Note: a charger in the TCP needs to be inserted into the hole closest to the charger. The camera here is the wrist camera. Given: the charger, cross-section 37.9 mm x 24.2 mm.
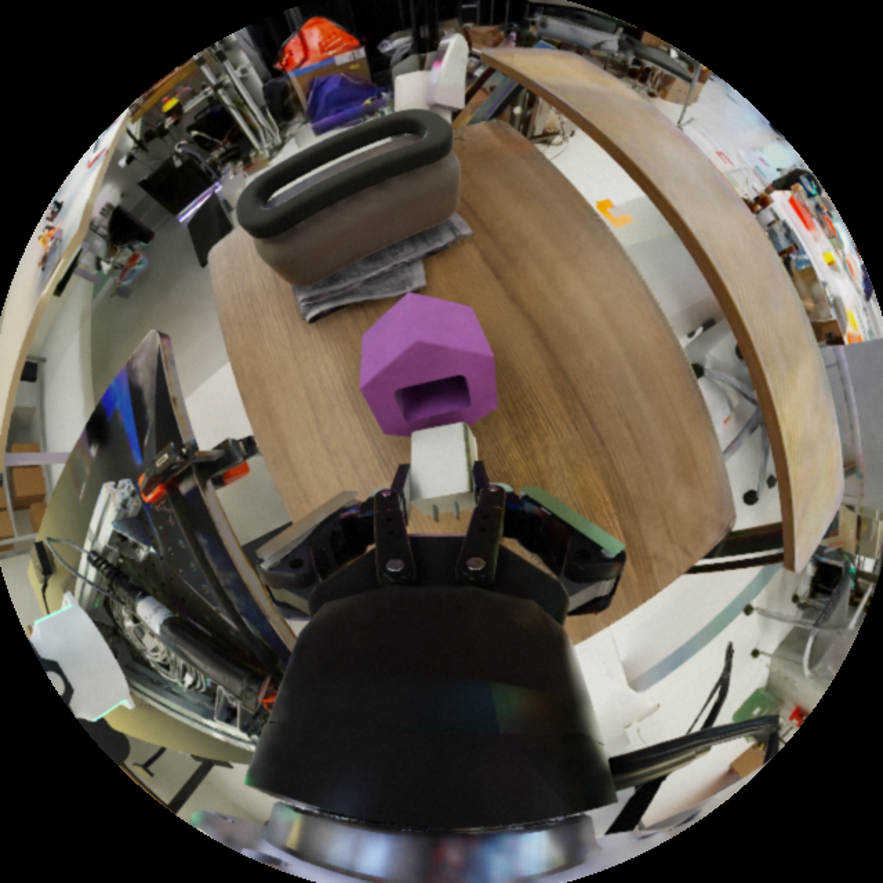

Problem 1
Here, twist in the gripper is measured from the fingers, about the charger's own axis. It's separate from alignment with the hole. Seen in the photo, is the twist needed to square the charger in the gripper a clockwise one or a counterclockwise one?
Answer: It's a clockwise twist.
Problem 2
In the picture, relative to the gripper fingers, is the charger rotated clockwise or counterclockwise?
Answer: It's rotated counterclockwise.
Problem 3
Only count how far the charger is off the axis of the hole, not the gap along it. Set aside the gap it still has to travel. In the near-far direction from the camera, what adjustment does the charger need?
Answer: Move it nearer the camera.
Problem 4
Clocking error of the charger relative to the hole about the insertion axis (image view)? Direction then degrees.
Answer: CCW 8.7 deg
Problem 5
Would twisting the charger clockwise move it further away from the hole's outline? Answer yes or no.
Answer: No
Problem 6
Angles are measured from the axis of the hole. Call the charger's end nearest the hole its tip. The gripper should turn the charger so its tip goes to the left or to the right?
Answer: So the tip goes to the left.
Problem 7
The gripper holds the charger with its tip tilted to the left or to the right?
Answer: The tip is tilted to the right.
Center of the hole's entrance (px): (433, 398)
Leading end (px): (443, 436)
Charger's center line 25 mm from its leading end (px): (444, 469)
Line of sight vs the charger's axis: 52.7 degrees
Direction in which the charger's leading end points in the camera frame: [-0.01, -0.80, 0.59]
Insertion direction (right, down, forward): [-0.15, -0.79, 0.59]
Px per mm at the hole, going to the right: 1.7
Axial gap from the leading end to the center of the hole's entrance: 7.1 mm
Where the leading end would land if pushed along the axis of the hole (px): (442, 428)
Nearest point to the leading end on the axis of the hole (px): (435, 407)
